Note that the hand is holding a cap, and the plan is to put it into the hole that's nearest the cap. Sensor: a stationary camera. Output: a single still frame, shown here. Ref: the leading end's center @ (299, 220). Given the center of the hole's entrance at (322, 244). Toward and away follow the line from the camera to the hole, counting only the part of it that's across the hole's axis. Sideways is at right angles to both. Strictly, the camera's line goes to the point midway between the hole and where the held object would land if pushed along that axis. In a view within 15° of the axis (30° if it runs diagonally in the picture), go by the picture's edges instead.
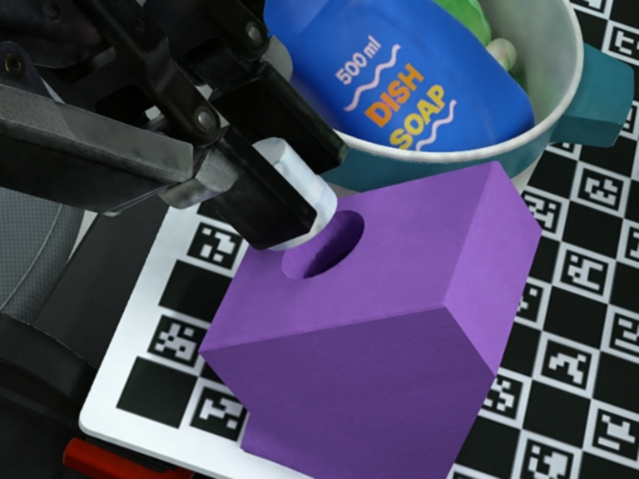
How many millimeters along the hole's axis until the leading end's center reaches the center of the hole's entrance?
8 mm
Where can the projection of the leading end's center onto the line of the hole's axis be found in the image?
(308, 224)
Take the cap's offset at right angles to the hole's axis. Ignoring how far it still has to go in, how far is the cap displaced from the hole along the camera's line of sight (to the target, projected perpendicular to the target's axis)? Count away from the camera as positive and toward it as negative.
+5 mm
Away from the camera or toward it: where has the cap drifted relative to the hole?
Away from it
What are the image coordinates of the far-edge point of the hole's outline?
(308, 224)
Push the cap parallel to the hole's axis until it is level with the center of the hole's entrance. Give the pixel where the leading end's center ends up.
(314, 239)
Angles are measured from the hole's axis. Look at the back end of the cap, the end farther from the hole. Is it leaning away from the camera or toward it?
Toward it
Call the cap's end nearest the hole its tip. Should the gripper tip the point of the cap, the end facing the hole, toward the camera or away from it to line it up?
Toward the camera
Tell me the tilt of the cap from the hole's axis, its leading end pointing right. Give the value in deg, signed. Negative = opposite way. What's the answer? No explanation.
-1
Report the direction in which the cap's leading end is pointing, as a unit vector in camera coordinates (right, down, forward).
[0.48, 0.69, 0.53]
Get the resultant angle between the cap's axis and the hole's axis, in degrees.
3
